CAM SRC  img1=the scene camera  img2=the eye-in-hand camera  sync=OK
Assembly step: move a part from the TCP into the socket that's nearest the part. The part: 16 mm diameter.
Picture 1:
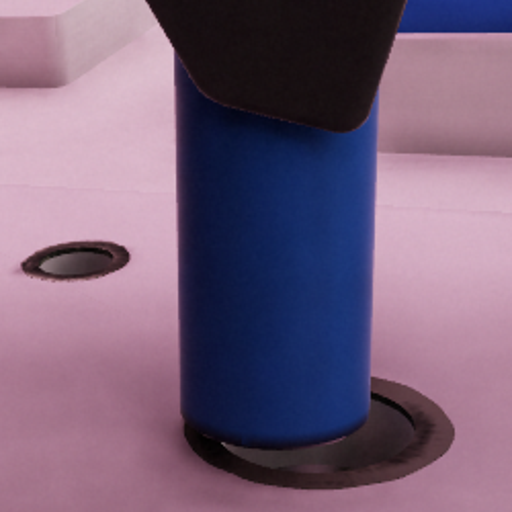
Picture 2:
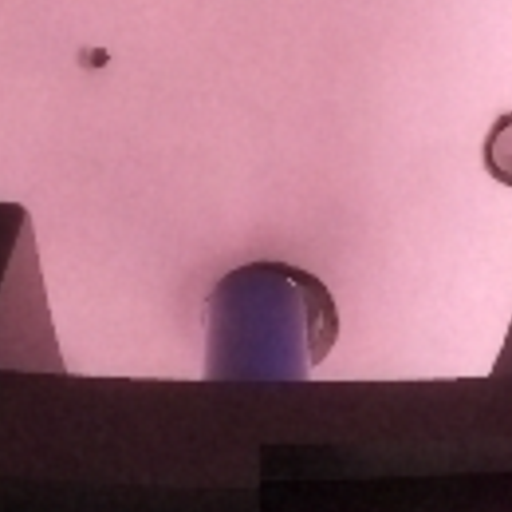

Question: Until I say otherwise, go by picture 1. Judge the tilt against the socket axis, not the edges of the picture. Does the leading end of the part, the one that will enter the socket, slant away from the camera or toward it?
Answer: toward

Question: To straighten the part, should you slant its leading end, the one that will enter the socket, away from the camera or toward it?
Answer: away

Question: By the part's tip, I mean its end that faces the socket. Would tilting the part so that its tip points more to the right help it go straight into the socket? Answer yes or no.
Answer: yes

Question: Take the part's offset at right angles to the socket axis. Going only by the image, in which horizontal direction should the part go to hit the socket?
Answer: Rightward

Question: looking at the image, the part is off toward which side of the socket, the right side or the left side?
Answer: the left side

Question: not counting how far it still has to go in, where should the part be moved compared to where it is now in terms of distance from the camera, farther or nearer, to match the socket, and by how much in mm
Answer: farther, 2.1 mm

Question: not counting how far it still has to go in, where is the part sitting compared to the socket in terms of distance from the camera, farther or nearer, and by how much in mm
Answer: nearer, 2.1 mm
